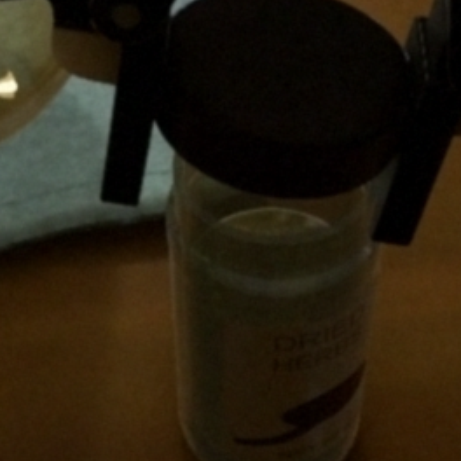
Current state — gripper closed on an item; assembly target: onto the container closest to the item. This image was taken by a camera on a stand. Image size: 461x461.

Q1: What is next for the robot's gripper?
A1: Tilt the item's upper end 9.6° to the left and 3.7° nearer to the camera, pivoting on its lower end. Then guide it straight on.
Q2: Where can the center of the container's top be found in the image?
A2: (276, 164)
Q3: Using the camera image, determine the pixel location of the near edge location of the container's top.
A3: (273, 245)
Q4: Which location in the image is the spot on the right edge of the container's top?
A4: (383, 167)
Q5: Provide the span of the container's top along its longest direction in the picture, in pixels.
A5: 210
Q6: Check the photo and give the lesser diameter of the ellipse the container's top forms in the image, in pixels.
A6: 149
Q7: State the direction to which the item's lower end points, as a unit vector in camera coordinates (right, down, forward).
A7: [-0.08, 0.70, 0.71]
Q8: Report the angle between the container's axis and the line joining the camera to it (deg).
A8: 43.3
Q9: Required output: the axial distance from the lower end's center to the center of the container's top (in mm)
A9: 13.6
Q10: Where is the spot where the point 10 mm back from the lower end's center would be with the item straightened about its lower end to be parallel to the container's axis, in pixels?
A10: (275, 69)
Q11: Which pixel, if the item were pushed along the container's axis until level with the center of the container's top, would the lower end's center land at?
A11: (272, 164)
